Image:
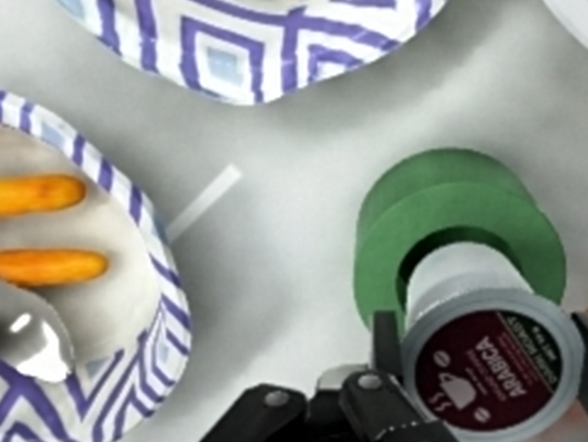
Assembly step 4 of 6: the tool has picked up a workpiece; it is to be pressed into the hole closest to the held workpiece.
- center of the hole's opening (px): (459, 284)
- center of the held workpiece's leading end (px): (462, 291)
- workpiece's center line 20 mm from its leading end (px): (472, 323)
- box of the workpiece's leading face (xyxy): [407, 241, 518, 338]
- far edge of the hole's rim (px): (473, 336)
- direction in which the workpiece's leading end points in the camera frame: [0.00, -0.39, 0.92]
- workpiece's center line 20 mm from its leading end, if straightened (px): (471, 323)
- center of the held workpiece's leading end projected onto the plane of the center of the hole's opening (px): (459, 278)
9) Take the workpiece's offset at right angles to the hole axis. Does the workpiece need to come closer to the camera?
No.
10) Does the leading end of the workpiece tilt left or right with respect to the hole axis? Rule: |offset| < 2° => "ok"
ok
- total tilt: 1°
